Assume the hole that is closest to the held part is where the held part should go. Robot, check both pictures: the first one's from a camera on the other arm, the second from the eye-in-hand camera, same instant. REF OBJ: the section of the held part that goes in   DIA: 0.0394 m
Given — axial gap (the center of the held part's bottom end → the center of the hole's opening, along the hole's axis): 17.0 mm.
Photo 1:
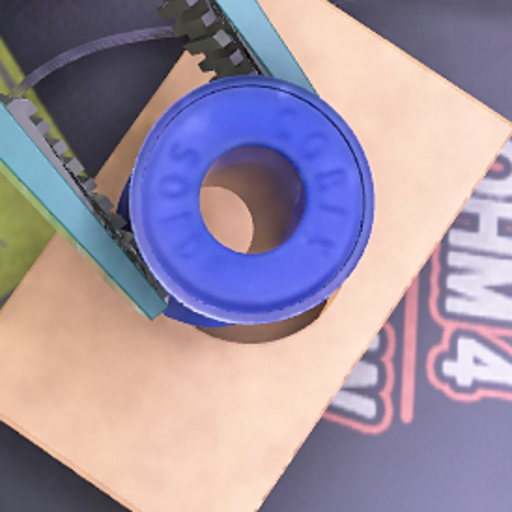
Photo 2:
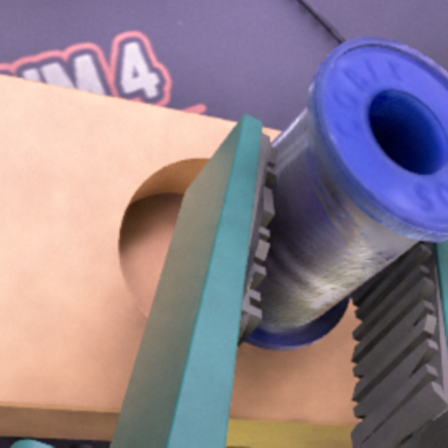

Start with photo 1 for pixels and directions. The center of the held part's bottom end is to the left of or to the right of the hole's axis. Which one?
left
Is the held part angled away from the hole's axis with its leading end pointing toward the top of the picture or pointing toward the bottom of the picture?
up
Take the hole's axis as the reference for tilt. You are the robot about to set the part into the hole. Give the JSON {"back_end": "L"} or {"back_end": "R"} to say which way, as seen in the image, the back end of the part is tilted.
{"back_end": "R"}
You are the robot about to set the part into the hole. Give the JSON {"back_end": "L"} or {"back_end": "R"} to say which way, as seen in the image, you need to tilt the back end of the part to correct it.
{"back_end": "L"}
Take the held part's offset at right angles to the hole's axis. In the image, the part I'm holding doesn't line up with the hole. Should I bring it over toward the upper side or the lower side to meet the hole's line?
upper
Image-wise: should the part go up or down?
Up
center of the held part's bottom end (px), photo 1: (211, 228)
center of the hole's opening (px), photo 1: (249, 241)
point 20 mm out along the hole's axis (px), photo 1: (258, 221)
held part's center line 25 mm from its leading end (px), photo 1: (230, 217)
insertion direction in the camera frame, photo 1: [0.00, 0.11, 0.99]
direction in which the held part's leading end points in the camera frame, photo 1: [-0.07, -0.02, 1.00]
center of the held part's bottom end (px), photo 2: (267, 258)
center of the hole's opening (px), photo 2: (212, 248)
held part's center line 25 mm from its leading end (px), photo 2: (329, 201)
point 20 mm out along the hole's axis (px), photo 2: (248, 217)
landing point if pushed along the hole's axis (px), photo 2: (235, 282)
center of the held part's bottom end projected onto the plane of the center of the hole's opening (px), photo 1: (206, 245)
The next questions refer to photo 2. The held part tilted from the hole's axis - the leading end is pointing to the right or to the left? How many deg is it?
4 degrees left
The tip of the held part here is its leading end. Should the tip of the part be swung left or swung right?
It should be swung right.
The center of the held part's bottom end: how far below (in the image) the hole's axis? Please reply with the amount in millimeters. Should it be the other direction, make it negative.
6.7
